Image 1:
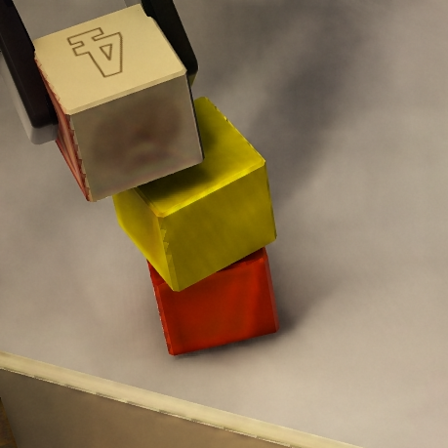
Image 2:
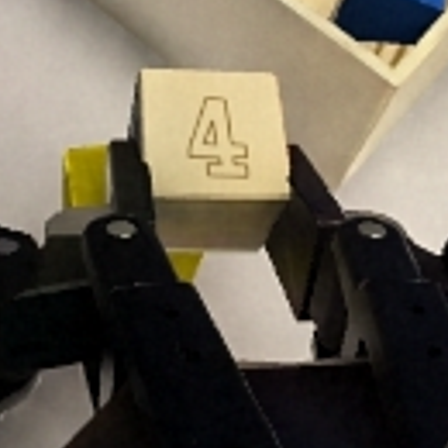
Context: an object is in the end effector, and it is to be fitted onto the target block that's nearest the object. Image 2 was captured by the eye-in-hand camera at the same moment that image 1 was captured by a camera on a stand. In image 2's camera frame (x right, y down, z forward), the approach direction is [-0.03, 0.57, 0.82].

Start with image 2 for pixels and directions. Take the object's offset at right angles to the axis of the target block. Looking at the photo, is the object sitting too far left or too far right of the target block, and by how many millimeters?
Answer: Too far right, 12.6 mm

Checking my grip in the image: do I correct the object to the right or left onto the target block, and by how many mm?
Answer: Left, 12.6 mm

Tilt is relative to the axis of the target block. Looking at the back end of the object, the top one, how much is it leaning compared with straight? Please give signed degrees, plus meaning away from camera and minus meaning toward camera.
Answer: -2°

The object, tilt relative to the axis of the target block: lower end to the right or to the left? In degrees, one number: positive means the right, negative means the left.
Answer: -1

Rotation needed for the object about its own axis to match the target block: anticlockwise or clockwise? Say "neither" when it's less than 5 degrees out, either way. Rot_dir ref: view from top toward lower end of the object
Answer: Anticlockwise

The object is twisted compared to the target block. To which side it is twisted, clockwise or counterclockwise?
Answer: Clockwise

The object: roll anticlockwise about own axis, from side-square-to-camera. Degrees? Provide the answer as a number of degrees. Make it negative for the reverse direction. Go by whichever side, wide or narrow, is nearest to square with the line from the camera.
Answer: 21
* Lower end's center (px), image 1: [127, 147]
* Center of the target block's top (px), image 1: [182, 153]
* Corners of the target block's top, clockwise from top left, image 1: [97, 145], [204, 92], [268, 161], [159, 217]
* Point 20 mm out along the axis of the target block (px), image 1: [170, 92]
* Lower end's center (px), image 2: [192, 194]
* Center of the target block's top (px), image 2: [135, 194]
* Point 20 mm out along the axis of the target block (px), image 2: [144, 150]
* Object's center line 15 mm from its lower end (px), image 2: [203, 162]
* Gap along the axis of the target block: 5.6 mm
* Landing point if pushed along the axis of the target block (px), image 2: [188, 205]
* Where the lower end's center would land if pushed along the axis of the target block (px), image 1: [130, 164]
